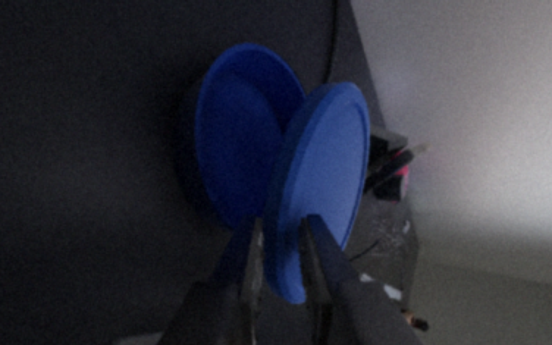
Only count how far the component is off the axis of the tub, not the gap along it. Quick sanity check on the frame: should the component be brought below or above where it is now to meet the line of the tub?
Above
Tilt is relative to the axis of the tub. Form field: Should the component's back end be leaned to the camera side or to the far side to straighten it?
The back end should be leaned 5° to the camera side.
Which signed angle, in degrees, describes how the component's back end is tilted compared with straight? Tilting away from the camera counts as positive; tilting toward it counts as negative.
+5°
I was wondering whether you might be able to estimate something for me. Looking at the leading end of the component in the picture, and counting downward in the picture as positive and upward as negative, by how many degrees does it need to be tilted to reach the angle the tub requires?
+8°
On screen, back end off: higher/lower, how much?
Lower, 8°
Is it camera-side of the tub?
No.
